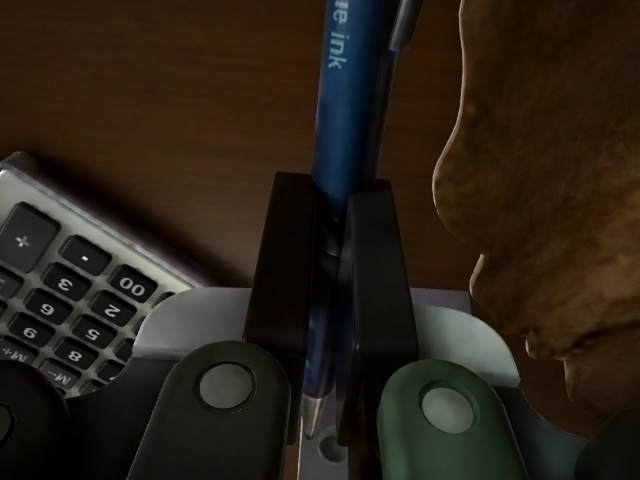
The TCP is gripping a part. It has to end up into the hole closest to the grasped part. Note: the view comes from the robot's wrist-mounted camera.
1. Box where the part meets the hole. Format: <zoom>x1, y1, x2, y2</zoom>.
<zoom>190, 300, 370, 480</zoom>
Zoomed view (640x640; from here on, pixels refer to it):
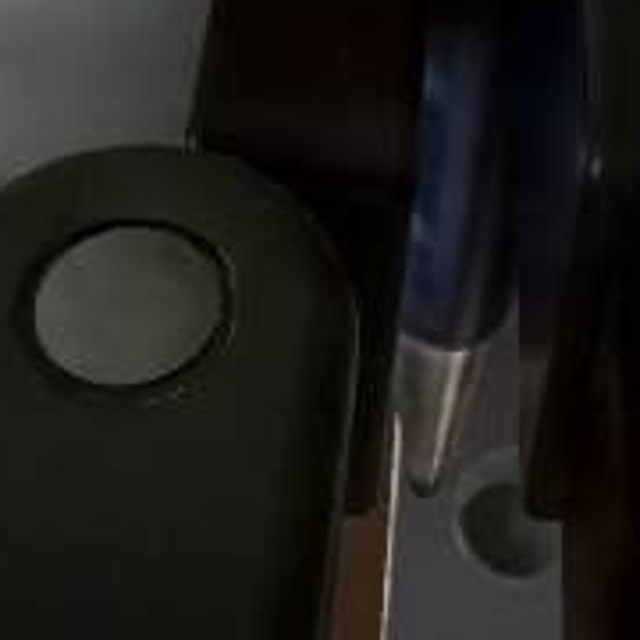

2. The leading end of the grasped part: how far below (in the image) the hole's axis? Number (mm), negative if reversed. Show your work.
Leading end at (422, 492), hole at (517, 514)
Gap along the axis ≈ 2.5 mm
Pushed straight in, it lands at (422, 499)
Its miss has a component of 14.8 px up in the image
Scale that way ≈ 16.17 px/mm
Offset = 14.8 / 16.17 = 0.9 mm
Answer: -0.9

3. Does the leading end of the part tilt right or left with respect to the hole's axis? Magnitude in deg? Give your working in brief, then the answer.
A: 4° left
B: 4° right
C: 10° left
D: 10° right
Leading end at (422, 492)
30 mm back along its center line: (467, 143)
If it were straight, that would be at (429, 380)
The difference has a component of 38.1 px right
At about 18.79 px/mm, that's 38.1 / 18.79 = 2.0 mm
Its back end leans asin(2.0 / 30) = 4° that way, so its leading end points left
Answer: A

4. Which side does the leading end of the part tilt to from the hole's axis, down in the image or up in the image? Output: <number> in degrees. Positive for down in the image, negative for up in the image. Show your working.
Leading end at (422, 492)
30 mm back along its center line: (467, 143)
If it were straight, that would be at (429, 380)
The difference has a component of 255.8 px up in the image
At about 18.63 px/mm, that's 255.8 / 18.63 = 13.7 mm
Its back end leans asin(13.7 / 30) = 27° that way, so its leading end points down in the image
Answer: 27

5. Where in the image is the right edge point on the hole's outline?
(575, 515)

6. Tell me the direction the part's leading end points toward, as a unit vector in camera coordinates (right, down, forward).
[-0.10, 0.86, 0.50]
